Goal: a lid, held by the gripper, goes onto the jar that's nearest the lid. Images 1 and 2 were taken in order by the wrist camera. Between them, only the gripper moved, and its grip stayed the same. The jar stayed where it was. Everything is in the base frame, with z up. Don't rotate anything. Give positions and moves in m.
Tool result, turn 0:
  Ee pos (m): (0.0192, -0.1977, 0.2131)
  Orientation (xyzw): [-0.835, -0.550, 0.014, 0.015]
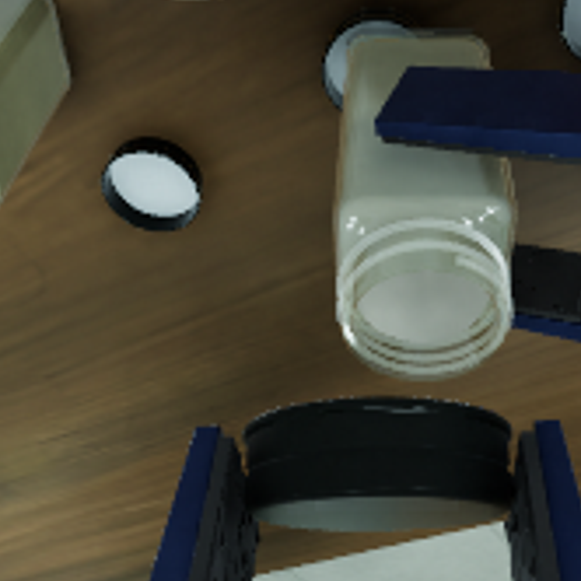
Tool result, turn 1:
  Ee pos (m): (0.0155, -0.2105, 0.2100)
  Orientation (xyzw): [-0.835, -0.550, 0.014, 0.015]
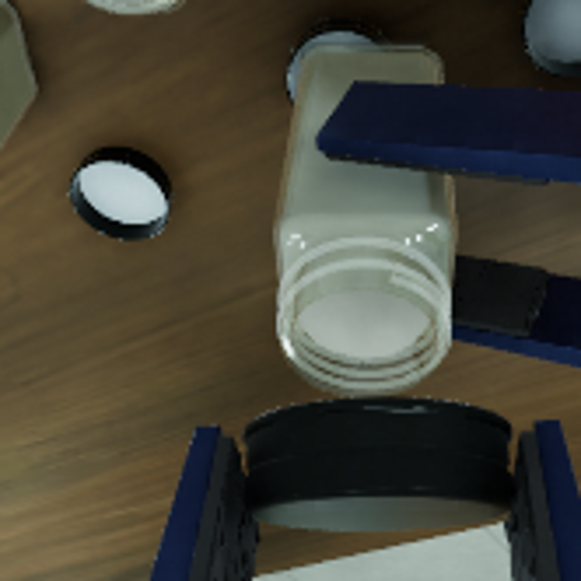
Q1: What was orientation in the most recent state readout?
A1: [-0.835, -0.550, 0.014, 0.015]

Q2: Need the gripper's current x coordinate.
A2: 0.0155

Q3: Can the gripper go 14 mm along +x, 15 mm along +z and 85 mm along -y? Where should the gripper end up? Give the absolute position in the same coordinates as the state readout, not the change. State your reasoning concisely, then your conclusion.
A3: Now at (0.0155, -0.2105, 0.2100)
Move by (0.0140, -0.0850, 0.0150)
x: 0.0155 + 0.0140 = 0.0295
y: -0.2105 - 0.0850 = -0.2955
z: 0.2100 + 0.0150 = 0.2250
So: (0.0295, -0.2955, 0.2250)
